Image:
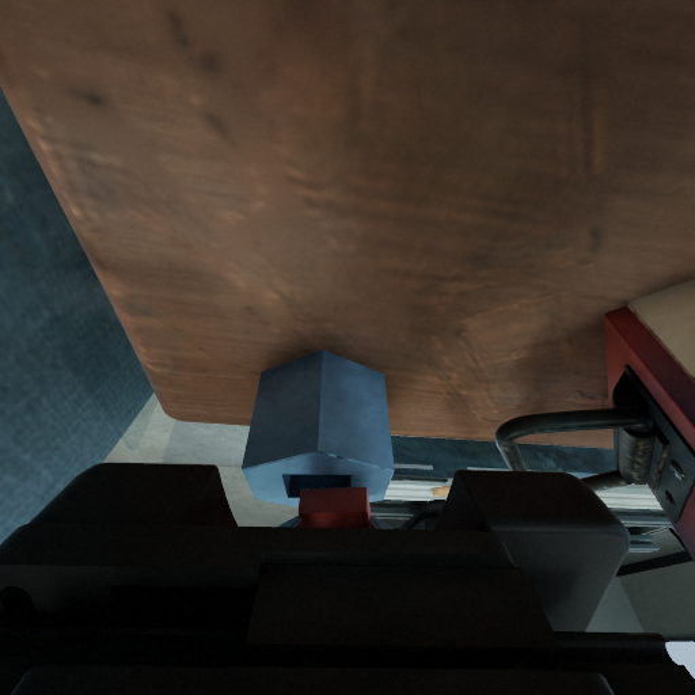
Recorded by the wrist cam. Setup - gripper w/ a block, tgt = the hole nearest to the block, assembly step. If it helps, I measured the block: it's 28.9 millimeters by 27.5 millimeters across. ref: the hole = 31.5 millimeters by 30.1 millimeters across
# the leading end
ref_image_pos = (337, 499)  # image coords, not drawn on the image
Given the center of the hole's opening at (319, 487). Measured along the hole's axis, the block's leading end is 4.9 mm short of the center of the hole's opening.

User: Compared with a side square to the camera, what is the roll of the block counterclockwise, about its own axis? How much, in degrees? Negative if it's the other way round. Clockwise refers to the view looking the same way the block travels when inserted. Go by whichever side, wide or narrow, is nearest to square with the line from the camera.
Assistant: 8

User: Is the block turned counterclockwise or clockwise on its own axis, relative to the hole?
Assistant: Counterclockwise

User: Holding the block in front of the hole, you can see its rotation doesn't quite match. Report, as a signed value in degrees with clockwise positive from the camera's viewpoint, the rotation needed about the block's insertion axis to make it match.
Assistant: +9 degrees

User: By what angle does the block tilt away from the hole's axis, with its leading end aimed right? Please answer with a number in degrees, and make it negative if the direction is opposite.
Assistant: 1

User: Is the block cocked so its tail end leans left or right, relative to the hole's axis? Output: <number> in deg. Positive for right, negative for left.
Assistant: -1

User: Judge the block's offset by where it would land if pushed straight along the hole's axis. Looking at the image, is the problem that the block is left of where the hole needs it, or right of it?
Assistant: It's right of it.

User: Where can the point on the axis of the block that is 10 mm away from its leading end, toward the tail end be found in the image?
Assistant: (336, 523)

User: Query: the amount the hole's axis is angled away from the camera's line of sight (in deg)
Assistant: 71 degrees

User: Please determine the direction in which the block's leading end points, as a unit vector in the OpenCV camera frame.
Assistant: [0.01, -0.71, 0.71]

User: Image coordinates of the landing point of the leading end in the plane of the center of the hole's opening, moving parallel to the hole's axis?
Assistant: (337, 488)
